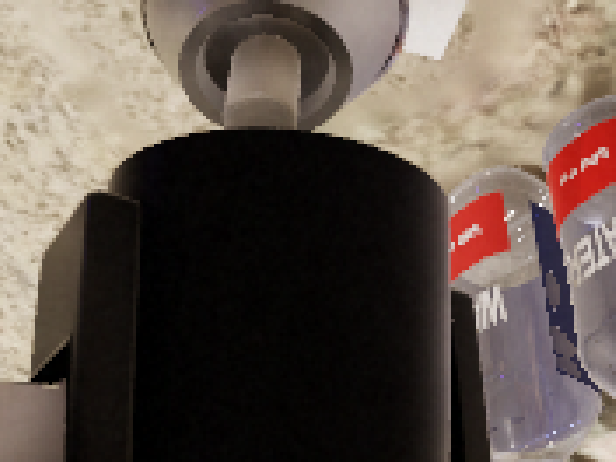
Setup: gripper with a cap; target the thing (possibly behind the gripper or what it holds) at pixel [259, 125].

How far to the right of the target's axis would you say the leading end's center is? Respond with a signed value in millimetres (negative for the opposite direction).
4.2

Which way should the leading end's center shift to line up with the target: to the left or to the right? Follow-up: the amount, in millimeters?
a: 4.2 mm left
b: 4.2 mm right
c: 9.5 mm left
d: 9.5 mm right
a

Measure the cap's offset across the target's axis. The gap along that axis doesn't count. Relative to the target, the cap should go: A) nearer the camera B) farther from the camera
A

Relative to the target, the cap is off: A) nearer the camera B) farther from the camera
B

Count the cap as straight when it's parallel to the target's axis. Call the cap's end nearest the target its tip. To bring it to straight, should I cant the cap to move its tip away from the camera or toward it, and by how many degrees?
Tip away from the camera, 20°

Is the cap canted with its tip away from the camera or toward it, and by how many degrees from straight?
Tip toward the camera, 20°

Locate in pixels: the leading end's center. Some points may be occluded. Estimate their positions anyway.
(277, 210)

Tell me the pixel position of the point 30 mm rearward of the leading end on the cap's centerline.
(265, 406)

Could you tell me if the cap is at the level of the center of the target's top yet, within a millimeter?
No

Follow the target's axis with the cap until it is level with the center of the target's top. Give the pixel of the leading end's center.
(283, 140)

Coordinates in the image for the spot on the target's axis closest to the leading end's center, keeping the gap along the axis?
(251, 194)
